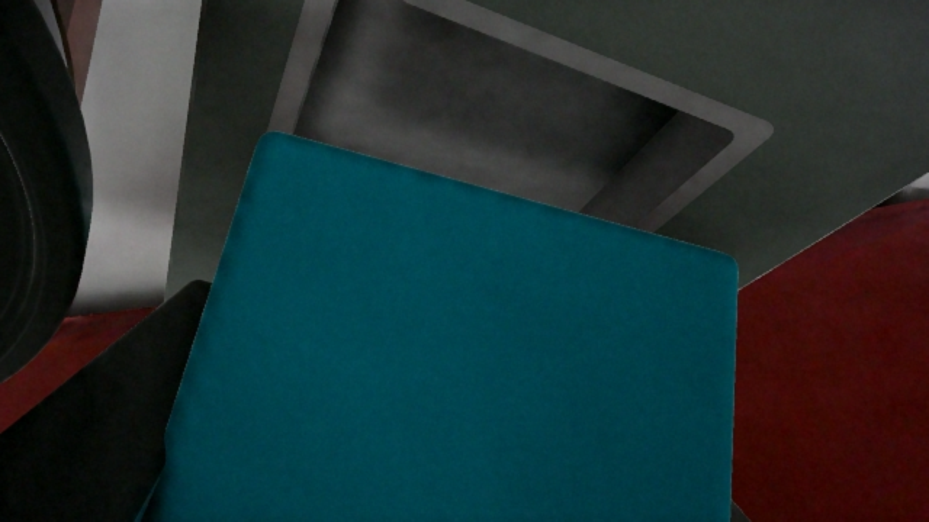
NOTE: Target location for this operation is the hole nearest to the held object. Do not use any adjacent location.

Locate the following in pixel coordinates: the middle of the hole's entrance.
[466, 181]

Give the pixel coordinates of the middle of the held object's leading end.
[450, 269]

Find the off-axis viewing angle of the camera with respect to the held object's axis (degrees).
69

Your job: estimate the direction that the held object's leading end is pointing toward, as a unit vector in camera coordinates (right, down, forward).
[0.19, -0.91, 0.37]

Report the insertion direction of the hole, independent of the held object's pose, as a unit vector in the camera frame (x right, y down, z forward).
[0.15, -0.83, 0.54]

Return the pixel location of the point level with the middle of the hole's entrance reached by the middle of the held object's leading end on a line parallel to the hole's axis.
[470, 165]

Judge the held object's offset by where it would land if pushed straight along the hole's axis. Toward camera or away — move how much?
3.1 mm away from the camera.

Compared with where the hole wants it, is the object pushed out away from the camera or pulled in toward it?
Pulled in

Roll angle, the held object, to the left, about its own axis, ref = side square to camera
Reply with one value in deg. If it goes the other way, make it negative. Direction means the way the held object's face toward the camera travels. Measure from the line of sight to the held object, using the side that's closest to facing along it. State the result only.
-9

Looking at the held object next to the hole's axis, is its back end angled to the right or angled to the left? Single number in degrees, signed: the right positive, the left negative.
-1

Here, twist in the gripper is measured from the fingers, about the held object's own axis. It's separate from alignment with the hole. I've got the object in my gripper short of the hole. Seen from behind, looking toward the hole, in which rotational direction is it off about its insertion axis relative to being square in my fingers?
Counter-clockwise

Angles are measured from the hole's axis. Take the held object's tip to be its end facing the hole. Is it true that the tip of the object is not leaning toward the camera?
No

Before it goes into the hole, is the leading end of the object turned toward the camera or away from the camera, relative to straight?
toward

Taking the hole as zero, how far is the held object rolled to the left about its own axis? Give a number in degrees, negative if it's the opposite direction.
6

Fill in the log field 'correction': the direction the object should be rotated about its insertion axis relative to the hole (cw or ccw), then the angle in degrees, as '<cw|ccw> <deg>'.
cw 6

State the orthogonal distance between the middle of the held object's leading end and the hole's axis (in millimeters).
3.1
